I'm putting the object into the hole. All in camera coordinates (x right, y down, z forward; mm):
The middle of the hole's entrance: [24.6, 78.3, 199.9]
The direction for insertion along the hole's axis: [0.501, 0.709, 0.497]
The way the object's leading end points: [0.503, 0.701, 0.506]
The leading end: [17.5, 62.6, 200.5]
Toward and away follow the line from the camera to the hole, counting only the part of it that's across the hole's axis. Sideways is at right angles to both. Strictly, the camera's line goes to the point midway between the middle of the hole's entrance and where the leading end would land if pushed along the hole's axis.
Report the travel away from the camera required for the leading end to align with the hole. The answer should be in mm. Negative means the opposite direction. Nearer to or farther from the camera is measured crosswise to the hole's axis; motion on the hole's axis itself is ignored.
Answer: -8.3

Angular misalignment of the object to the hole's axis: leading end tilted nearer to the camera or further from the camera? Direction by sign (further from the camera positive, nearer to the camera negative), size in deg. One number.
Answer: +1

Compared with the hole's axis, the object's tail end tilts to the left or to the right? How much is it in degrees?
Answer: 0°
